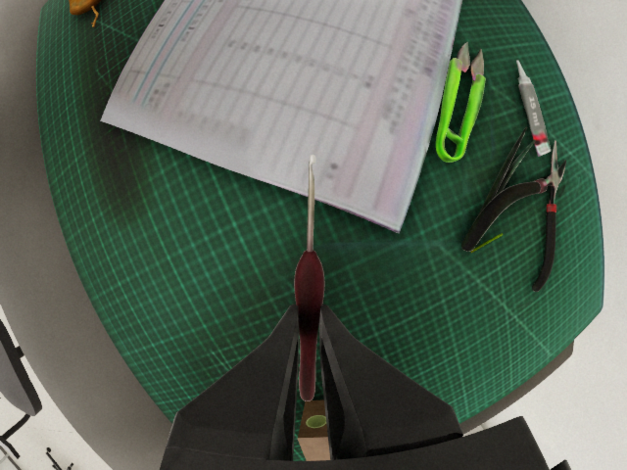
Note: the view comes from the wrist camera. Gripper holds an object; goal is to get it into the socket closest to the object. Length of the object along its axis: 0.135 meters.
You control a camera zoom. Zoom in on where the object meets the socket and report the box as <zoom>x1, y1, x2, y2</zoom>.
<zoom>240, 340, 370, 470</zoom>
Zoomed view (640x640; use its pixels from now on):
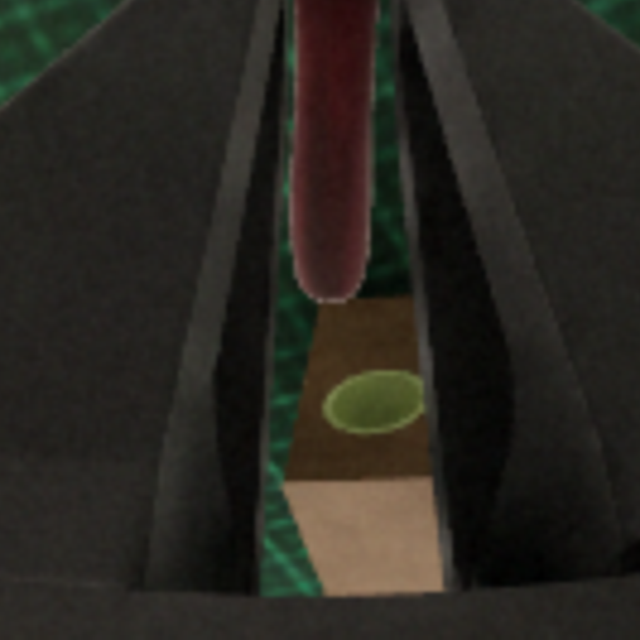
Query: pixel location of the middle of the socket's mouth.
(376, 401)
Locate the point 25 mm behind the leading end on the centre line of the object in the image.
(332, 174)
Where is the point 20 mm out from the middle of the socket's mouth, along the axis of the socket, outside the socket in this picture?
(347, 302)
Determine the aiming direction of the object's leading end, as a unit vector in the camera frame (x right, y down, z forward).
[-0.03, 0.91, 0.41]
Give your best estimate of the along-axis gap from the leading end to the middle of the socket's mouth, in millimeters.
26.3 mm
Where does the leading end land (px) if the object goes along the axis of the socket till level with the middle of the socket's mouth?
(370, 423)
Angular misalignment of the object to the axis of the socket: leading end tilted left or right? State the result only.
left
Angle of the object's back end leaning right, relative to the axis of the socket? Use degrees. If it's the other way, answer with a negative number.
9
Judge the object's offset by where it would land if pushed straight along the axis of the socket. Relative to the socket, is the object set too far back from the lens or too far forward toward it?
Too far forward toward the lens, 3.8 mm.
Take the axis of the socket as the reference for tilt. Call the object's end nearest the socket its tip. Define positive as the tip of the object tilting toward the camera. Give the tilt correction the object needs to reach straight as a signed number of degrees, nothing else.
18
